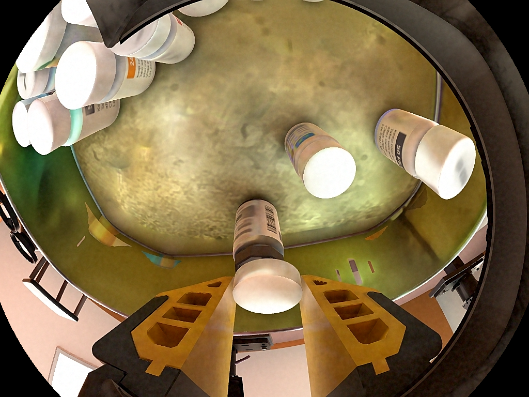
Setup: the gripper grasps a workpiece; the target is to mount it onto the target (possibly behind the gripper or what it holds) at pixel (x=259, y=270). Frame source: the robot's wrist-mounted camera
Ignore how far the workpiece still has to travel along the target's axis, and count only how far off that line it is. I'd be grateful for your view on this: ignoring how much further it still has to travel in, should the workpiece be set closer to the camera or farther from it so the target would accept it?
farther

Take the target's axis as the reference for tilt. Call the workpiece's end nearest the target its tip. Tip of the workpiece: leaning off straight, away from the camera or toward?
Away

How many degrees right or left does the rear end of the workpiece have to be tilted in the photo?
3° right.

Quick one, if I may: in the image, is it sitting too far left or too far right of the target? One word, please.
right
